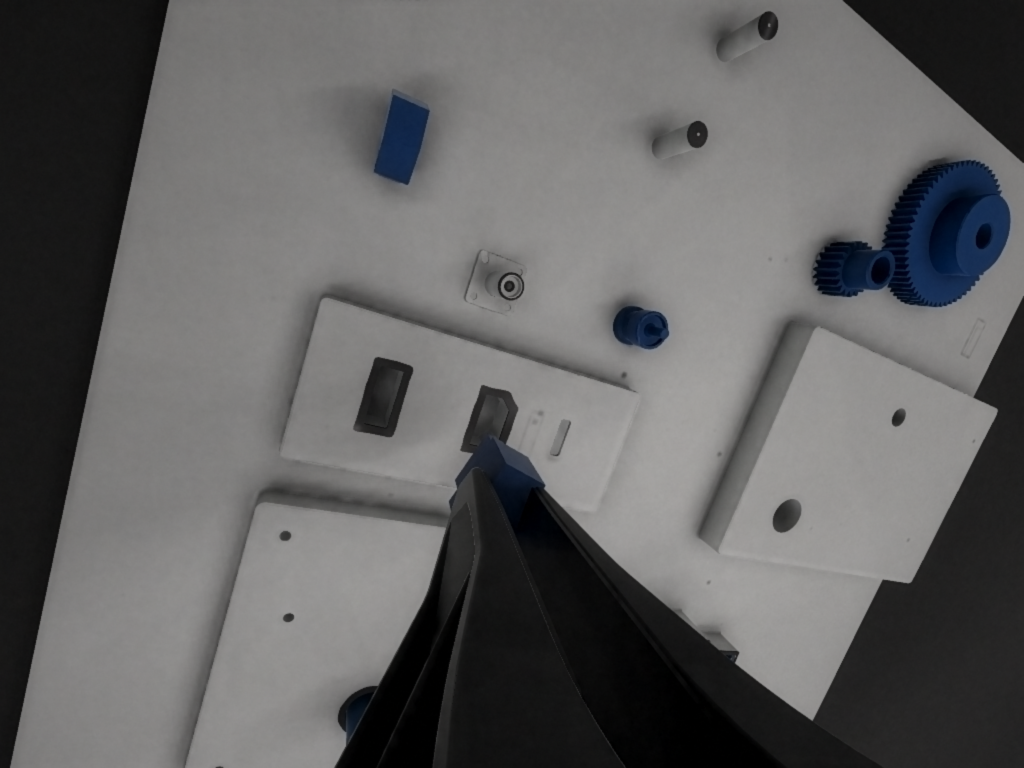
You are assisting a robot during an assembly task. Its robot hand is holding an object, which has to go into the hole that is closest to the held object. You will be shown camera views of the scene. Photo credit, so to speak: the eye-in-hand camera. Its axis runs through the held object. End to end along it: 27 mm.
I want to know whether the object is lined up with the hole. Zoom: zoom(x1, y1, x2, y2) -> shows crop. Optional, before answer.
zoom(380, 340, 540, 500)
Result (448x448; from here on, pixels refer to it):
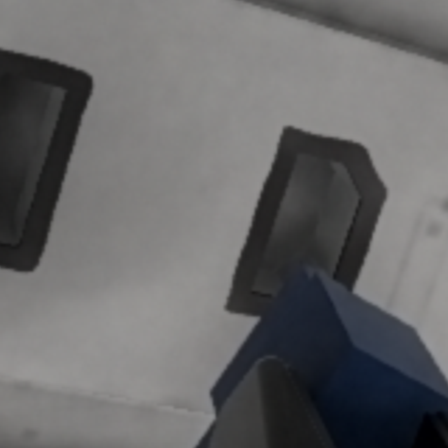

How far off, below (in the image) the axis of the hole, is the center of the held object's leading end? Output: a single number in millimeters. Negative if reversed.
+3.2
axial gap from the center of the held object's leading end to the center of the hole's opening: 23.3 mm
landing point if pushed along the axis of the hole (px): (235, 266)
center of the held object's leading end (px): (285, 343)
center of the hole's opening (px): (311, 232)

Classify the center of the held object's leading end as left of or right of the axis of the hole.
left

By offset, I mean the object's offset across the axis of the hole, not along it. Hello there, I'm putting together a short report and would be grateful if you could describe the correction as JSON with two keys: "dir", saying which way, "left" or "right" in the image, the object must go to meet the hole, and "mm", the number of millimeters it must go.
{"dir": "right", "mm": 9.6}
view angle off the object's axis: 27 degrees

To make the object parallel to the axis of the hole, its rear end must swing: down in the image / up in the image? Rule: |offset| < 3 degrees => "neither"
neither
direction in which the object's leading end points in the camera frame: [-0.23, -0.26, 0.94]
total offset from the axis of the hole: 10.2 mm
